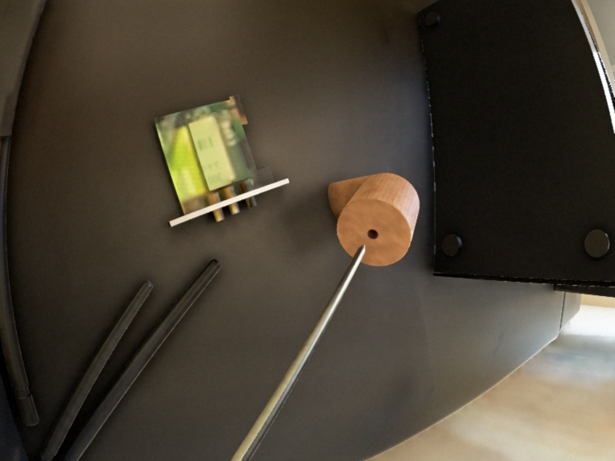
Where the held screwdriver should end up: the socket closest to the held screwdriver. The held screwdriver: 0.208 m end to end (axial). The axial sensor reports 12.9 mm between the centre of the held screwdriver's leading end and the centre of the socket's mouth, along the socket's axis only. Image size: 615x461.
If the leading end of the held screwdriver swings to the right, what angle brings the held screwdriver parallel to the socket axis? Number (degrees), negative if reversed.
0
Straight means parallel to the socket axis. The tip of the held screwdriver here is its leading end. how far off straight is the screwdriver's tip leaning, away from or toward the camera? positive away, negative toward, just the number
+4°
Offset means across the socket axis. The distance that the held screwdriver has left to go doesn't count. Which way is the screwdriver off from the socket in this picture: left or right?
left
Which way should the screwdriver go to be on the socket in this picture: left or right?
right
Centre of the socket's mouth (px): (372, 234)
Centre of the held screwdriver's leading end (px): (363, 245)
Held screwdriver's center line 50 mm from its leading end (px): (334, 301)
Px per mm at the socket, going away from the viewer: 1.5
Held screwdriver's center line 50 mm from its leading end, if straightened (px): (331, 306)
